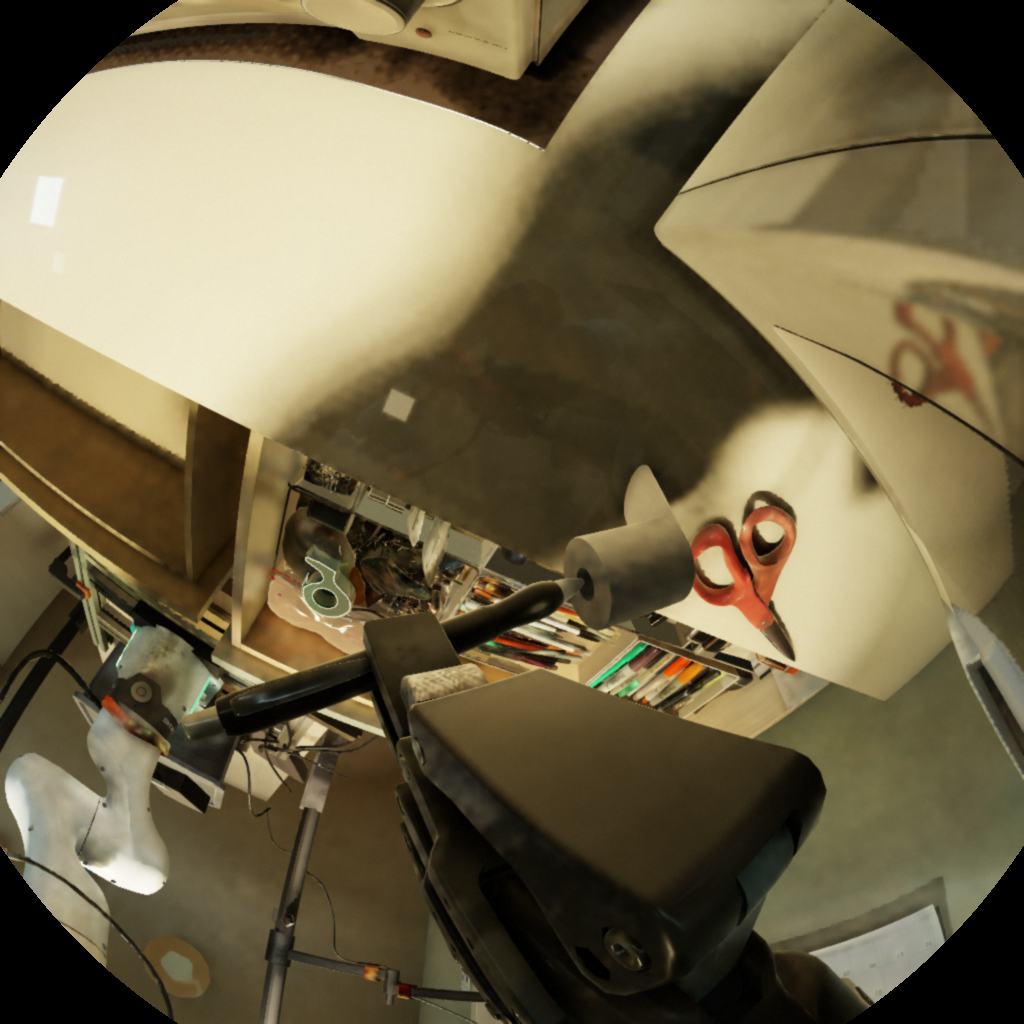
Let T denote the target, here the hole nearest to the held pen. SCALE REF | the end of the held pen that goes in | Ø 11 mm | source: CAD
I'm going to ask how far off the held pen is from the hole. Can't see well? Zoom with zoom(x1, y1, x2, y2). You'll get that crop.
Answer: zoom(470, 500, 630, 660)
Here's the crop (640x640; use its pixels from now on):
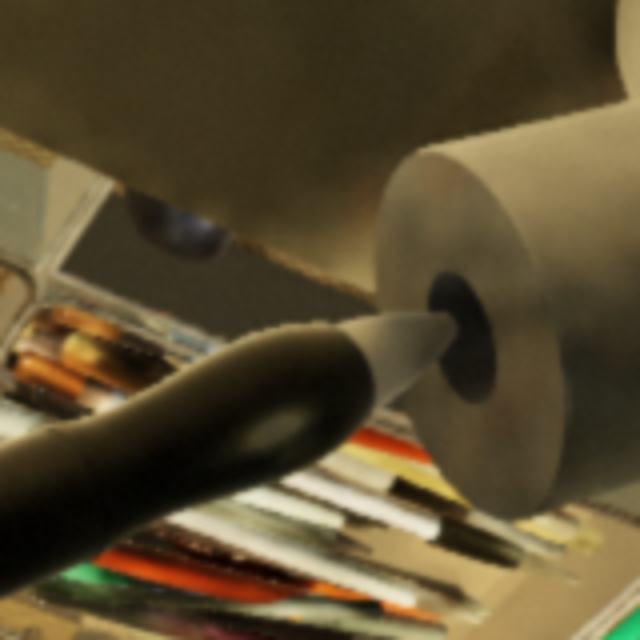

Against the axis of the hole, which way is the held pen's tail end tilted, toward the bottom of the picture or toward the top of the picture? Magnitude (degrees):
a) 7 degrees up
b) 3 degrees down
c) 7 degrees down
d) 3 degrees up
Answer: c

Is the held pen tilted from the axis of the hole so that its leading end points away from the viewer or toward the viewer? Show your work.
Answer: If it were straight, the held pen would be seen about 64° from end-on
It's seen about 45° from end-on
Its tail end leans 64 - 45 = 19° toward the viewer, so its leading end points away from the viewer
Answer: away

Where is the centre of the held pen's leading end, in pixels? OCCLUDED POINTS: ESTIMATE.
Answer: [449, 324]

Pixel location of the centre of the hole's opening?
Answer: [461, 338]

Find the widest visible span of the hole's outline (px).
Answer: 138 px

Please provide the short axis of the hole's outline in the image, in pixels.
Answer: 61 px

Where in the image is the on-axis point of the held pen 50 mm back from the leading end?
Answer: [44, 502]

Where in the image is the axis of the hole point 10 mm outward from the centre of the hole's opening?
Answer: [371, 363]

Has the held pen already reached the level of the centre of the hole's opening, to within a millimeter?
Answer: yes

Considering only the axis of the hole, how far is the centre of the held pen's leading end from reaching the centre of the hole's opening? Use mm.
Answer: 0.6 mm

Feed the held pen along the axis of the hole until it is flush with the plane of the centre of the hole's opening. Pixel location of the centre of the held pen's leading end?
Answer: [455, 323]
